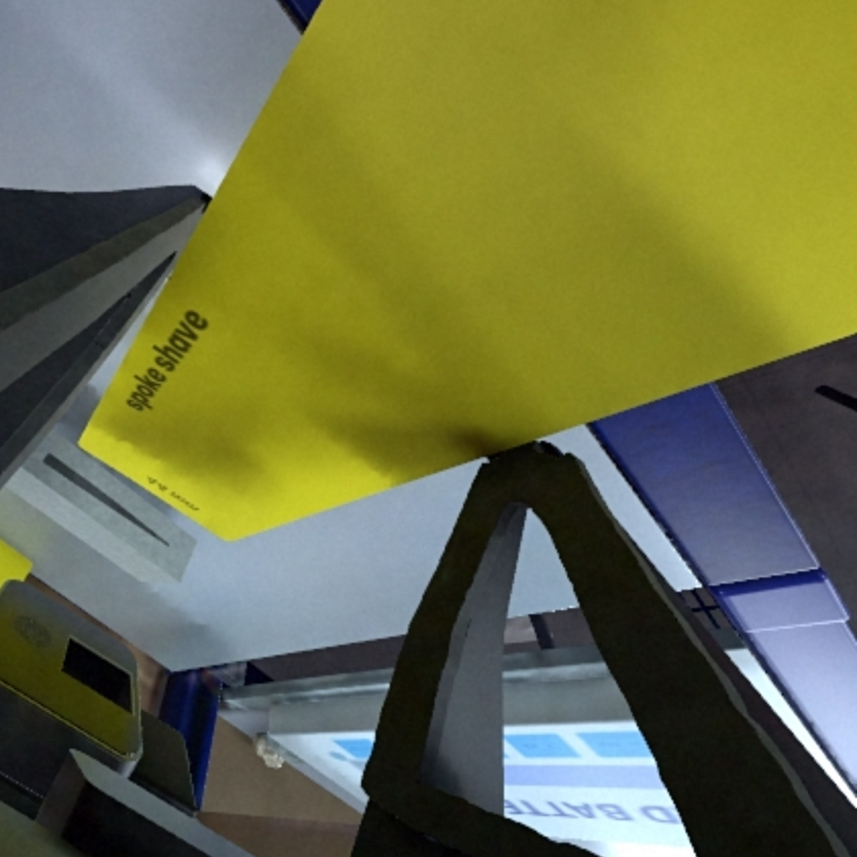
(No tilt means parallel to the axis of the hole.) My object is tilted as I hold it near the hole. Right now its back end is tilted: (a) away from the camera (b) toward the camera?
b
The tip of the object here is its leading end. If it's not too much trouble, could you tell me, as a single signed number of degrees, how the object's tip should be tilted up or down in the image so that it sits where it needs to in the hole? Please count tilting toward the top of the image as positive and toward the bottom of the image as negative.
+9°
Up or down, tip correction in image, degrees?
Up 9°
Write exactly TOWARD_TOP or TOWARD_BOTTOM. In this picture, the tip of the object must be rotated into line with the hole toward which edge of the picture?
TOWARD_TOP
